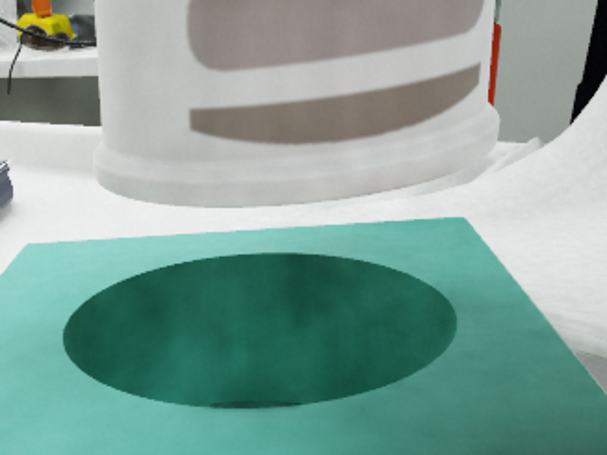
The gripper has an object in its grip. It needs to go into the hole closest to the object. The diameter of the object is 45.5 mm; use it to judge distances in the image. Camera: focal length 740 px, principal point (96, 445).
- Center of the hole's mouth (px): (249, 314)
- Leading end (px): (283, 153)
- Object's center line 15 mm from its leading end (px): (283, 9)
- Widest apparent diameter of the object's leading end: 402 px
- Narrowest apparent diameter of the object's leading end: 90 px
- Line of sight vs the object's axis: 78°
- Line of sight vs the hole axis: 67°
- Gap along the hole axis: 21 mm
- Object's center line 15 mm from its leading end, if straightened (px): (285, 9)
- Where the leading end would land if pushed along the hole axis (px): (280, 313)

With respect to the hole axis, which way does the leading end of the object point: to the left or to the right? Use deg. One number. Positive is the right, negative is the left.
1

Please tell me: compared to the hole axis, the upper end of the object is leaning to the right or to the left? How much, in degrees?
Left, 1°
